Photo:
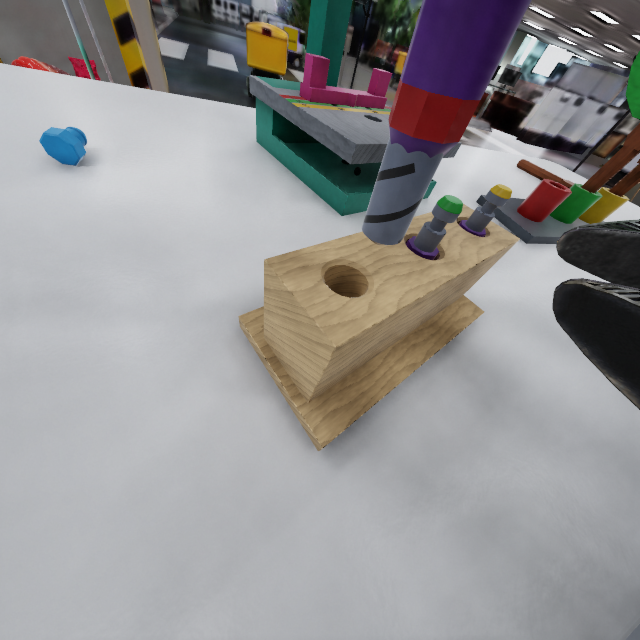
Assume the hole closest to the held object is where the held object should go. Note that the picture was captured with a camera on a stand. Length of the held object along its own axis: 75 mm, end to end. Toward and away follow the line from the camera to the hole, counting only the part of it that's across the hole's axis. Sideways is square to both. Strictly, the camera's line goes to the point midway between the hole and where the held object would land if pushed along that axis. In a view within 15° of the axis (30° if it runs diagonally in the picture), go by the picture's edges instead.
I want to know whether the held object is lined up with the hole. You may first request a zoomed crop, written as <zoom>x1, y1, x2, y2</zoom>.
<zoom>240, 0, 630, 390</zoom>
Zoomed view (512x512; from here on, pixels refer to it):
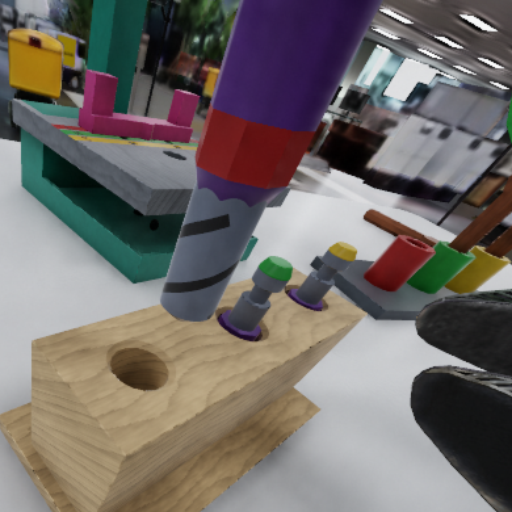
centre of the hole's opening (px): [141, 363]
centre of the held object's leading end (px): [182, 316]
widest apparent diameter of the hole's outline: 69 px
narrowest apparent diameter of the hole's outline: 44 px
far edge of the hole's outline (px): [150, 345]
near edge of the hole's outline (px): [131, 385]
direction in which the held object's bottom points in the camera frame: [-0.14, 0.59, 0.79]
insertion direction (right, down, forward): [-0.20, 0.59, 0.78]
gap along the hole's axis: 17.1 mm
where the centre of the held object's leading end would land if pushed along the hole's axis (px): [156, 371]
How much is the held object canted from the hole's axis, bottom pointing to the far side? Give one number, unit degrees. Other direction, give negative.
1.4
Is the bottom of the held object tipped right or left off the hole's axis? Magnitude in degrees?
3.1 degrees right
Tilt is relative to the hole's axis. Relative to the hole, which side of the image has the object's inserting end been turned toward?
Right
